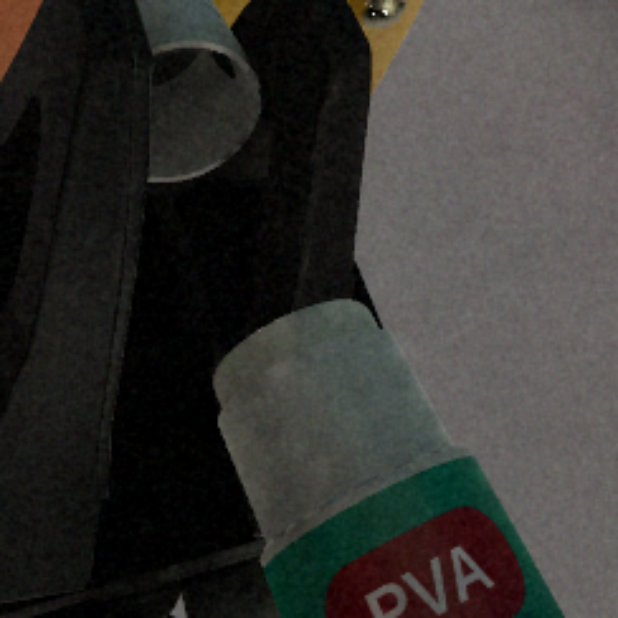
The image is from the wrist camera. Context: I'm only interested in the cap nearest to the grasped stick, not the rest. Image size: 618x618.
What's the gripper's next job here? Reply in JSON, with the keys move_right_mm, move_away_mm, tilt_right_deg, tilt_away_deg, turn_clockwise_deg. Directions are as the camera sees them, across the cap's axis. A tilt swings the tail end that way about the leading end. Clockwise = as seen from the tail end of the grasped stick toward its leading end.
{"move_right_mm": -0.3, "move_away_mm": -5.1, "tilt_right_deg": 0, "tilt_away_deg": -15, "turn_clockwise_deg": 0}
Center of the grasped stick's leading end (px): (289, 343)
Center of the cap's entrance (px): (179, 115)
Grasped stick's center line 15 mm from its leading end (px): (365, 500)
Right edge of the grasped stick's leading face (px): (366, 304)
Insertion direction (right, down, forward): [-0.37, -0.61, 0.70]
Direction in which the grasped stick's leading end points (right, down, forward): [-0.42, -0.76, 0.49]
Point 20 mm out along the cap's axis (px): (235, 235)
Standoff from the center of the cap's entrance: 30 mm
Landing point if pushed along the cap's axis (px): (197, 145)
